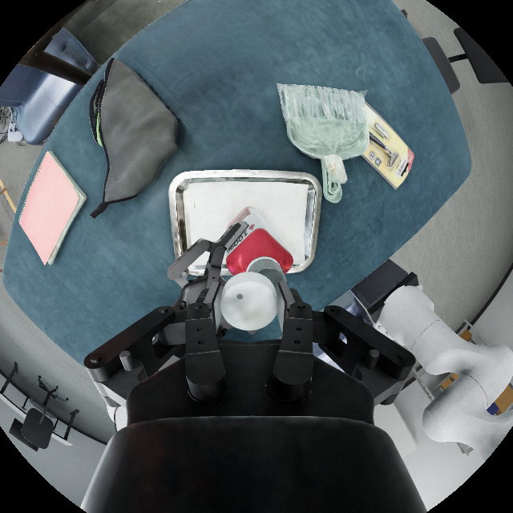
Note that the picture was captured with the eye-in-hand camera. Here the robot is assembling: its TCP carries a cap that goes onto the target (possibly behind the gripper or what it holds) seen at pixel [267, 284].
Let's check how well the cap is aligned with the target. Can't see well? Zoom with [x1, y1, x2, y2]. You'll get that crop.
[160, 210, 320, 370]
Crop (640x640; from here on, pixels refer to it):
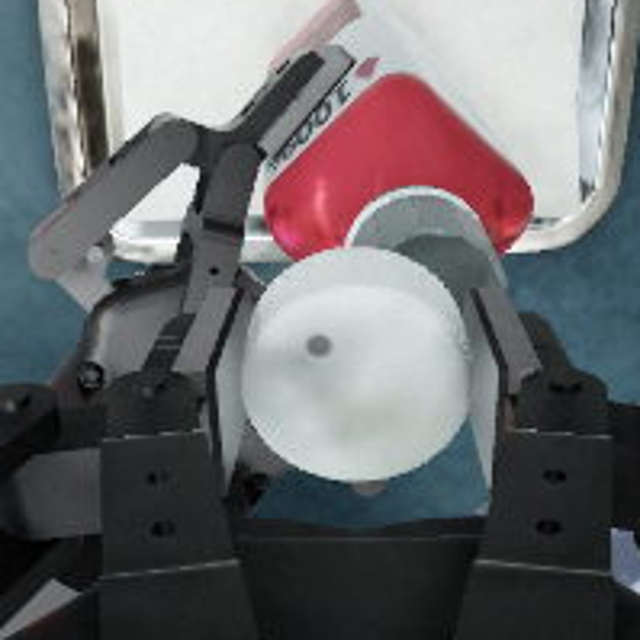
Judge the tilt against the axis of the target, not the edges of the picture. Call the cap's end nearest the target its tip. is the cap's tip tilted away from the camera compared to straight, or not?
yes
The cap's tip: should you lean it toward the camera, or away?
toward
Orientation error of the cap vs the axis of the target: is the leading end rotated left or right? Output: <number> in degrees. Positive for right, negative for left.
3
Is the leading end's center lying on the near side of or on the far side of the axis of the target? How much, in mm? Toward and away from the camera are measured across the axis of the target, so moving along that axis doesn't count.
Near side, 10 mm
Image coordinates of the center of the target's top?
x=430, y=297
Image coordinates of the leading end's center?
x=356, y=344
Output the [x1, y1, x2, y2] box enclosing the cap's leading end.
[249, 244, 464, 432]
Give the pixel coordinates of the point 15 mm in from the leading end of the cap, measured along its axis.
x=357, y=384
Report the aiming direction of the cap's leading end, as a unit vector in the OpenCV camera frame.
[-0.05, -0.31, 0.95]
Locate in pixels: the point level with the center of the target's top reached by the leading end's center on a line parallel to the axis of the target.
x=346, y=276
